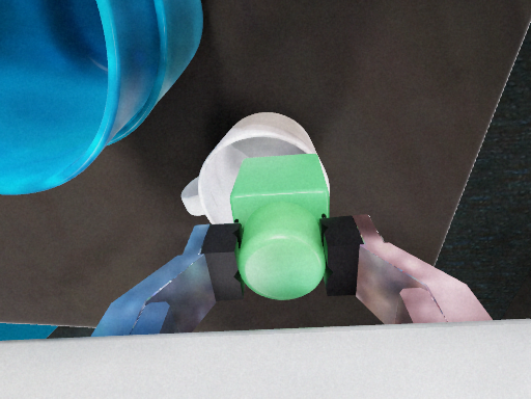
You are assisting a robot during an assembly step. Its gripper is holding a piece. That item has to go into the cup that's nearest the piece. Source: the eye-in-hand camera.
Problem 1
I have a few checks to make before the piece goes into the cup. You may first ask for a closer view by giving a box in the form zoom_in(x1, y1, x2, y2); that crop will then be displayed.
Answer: zoom_in(120, 90, 410, 380)
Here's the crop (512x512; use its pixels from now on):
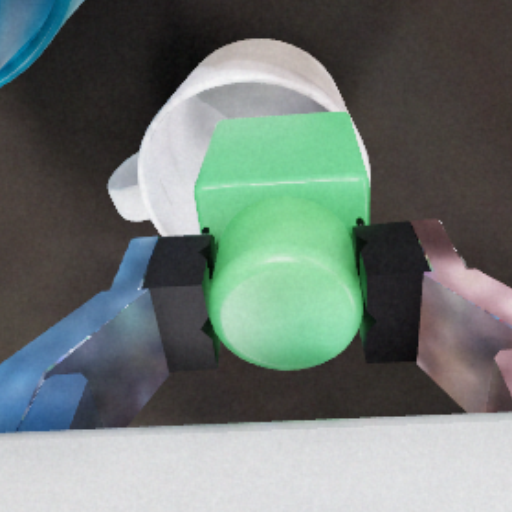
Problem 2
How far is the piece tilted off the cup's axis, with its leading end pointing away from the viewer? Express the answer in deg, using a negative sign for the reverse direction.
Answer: 5
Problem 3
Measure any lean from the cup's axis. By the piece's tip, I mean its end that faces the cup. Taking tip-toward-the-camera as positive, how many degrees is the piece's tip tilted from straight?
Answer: -5 degrees
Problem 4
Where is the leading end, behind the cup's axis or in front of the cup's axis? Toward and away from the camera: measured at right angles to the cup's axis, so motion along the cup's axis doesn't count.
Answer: in front
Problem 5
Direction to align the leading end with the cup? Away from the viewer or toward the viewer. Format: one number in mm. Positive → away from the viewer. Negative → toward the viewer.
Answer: 10
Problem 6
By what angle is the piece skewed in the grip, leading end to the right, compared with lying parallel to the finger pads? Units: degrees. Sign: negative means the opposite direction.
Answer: 2
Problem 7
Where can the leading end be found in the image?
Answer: (286, 174)
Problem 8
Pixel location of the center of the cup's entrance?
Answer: (251, 187)
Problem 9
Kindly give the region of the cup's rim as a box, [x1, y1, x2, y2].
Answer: [144, 82, 362, 272]
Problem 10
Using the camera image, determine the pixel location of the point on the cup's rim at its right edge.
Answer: (362, 196)
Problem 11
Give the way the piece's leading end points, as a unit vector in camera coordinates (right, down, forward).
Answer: [0.05, -0.46, 0.88]
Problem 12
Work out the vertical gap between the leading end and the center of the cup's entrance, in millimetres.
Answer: 8 mm
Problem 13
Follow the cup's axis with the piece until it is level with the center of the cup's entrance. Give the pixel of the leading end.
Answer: (286, 158)
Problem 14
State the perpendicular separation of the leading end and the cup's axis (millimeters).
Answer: 13 mm
